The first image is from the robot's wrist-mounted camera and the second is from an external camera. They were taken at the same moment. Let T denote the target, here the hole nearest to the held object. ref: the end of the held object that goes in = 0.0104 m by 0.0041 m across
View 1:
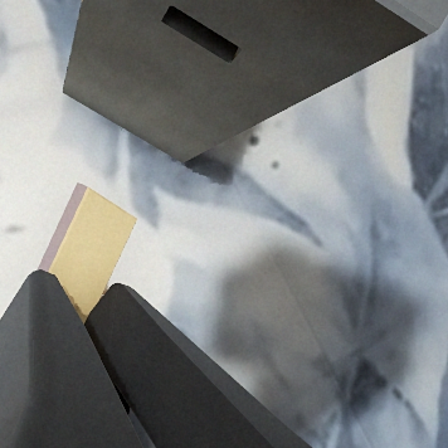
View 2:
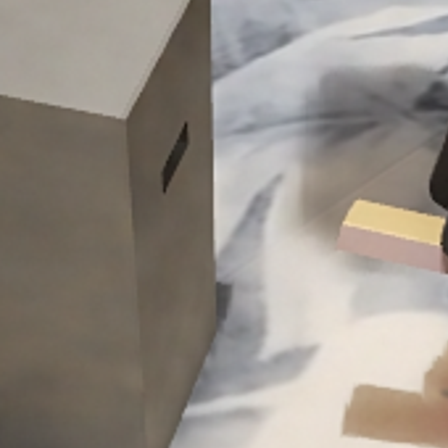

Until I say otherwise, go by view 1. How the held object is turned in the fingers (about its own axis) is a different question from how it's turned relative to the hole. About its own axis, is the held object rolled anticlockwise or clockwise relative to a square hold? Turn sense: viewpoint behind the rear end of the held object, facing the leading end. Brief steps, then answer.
Across its leading end, its midline runs from (82, 184) to (136, 210)
Square in the fingers, that would run from (81, 183) to (138, 211)
So it's rolled about 9° clockwise
So: Clockwise
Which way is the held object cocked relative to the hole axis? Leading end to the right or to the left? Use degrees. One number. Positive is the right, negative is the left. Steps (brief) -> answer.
Leading end at (110, 197)
10 mm back along its center line: (81, 258)
If it were straight, that would be at (77, 257)
The difference has a component of 4.3 px to the right
At about 6.63 px/mm, that's 4.3 / 6.63 = 0.6 mm
Its rear end leans asin(0.6 / 10) = 3° that way, so its leading end points to the left
So: -3
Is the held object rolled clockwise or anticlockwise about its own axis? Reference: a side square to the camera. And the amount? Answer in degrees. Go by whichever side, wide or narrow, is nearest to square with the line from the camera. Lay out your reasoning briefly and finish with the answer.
Across its leading end, its midline runs from (82, 184) to (136, 210)
Square to the camera, that would run from (79, 183) to (141, 212)
So it's rolled about 30° clockwise
So: Clockwise, 30°
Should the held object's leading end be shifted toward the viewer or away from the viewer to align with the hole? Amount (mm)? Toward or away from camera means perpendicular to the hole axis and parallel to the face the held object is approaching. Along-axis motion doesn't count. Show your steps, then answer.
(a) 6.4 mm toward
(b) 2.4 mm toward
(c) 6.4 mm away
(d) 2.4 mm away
View 1: leading end at (110, 197), hole at (201, 35)
View 2: leading end at (342, 222), hole at (175, 156)
Let g be the gap along the axis, d the offset away from view 1's camera, and s the offset to the right in view 1
s ≈ -0.2 mm
In view 1 it looks 23.3 mm out along the axis: 0.89 g + 0.46 d = 23.3
In view 2 it looks 4.3 mm across the axis (down is positive): 0.65 d - 0.76 s = 4.3
Solving: g = 22.9 mm, d = 6.4 mm
So: a
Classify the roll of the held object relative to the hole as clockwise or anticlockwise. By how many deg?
Clockwise, 24°
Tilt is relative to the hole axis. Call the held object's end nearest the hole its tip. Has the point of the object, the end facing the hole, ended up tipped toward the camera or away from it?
Toward the camera
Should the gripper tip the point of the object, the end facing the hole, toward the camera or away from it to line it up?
Away from it
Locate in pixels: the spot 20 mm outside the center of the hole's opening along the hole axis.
(126, 172)
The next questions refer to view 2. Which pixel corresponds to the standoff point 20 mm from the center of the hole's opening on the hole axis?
(322, 185)
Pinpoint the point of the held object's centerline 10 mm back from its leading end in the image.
(414, 238)
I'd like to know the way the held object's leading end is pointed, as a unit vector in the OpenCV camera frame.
[-0.97, -0.22, -0.10]
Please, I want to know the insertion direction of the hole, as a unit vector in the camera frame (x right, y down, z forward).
[-0.98, -0.19, 0.03]
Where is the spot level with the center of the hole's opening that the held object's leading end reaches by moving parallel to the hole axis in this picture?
(177, 189)
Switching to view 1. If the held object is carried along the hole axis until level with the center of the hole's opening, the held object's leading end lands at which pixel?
(188, 55)
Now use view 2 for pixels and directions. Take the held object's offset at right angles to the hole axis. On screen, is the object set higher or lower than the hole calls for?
lower
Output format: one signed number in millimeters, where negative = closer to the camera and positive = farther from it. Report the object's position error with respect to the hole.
4.8
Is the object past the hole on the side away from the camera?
Yes
